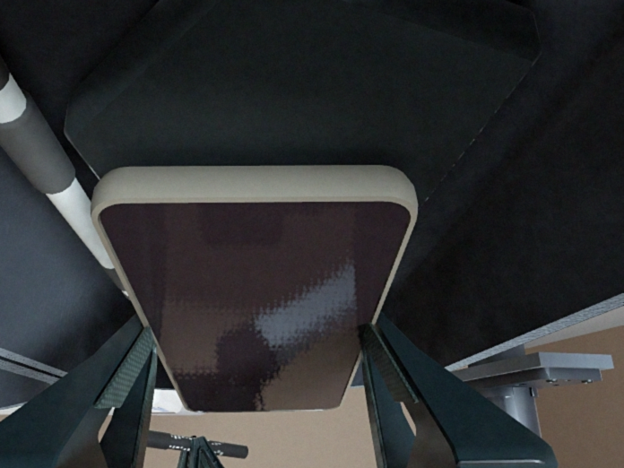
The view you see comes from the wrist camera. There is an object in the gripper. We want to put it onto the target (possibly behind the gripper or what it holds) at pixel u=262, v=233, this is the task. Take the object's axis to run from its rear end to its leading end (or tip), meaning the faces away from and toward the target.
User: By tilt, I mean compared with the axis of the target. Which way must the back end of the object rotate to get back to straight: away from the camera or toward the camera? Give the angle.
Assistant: Away from the camera, 12°
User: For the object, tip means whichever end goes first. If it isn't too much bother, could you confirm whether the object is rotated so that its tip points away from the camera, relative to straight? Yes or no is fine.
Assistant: Yes
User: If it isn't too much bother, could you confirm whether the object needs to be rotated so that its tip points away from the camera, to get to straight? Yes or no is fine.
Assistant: No
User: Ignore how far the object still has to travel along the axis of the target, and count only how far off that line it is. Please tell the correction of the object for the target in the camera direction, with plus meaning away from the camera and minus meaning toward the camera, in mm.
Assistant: -27.0 mm
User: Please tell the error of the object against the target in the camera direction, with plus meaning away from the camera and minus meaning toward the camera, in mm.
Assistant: +27.0 mm
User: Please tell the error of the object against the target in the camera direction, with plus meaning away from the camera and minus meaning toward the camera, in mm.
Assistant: +27.0 mm
